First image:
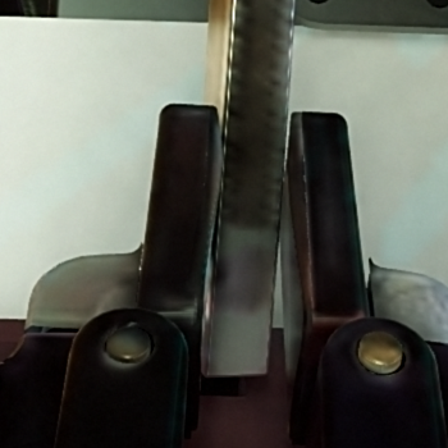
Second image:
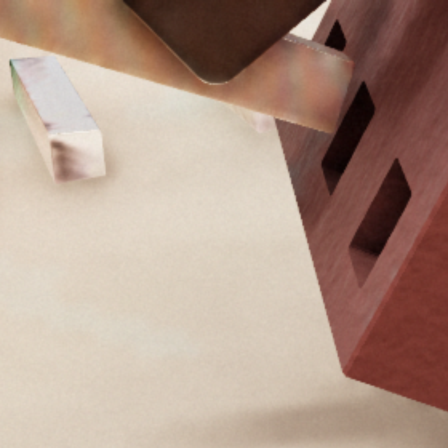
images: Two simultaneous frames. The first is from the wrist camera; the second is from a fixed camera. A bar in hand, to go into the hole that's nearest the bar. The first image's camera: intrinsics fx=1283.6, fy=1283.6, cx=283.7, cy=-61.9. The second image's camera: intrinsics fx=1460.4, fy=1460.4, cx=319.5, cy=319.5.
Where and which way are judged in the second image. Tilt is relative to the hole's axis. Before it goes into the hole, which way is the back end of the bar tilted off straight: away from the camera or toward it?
The back end is tilted 2° away from the camera.

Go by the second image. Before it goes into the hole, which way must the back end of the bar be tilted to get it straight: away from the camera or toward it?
The back end must be tilted 2° toward the camera.

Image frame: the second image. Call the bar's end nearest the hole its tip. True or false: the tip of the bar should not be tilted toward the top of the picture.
True

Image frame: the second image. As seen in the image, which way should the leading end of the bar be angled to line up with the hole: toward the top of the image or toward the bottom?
bottom

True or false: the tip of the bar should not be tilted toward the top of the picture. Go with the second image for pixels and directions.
True

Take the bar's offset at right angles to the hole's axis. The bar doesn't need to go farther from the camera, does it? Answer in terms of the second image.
No, it doesn't.

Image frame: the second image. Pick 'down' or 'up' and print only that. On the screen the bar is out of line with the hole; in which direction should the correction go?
down

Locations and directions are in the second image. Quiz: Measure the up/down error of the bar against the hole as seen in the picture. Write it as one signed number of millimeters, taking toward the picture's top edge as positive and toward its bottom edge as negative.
+5.7 mm

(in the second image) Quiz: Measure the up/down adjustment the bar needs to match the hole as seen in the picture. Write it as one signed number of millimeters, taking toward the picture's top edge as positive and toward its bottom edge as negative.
-5.7 mm
